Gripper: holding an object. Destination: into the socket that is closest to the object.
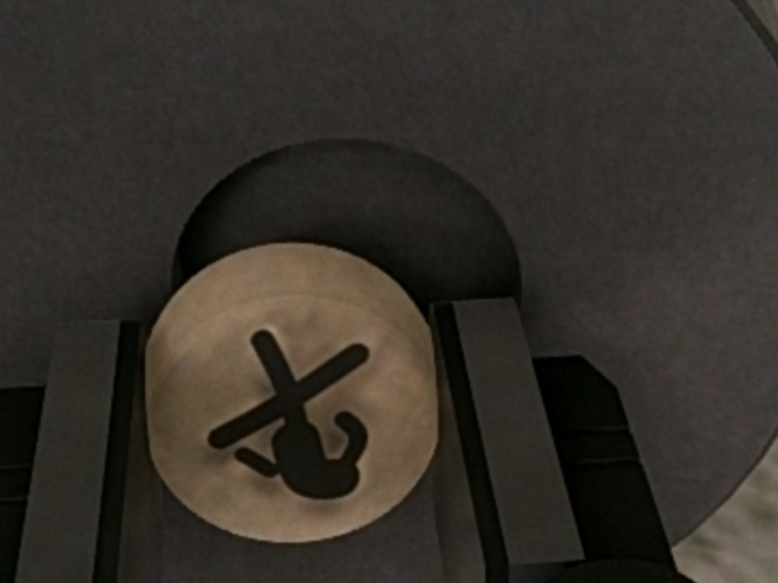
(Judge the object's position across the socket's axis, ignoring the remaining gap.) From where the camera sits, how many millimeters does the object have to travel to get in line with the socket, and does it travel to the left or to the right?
4.3 mm, to the right

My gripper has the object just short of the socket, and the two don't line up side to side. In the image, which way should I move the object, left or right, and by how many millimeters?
Right, 4.3 mm

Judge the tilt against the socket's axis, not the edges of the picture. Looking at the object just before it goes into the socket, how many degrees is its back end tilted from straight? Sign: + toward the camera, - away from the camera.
+3°

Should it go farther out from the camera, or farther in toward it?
Farther in toward the camera, 4.5 mm.

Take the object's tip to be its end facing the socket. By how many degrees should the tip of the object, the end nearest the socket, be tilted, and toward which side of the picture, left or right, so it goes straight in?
5° to the right

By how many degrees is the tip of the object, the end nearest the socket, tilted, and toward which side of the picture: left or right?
5° to the left
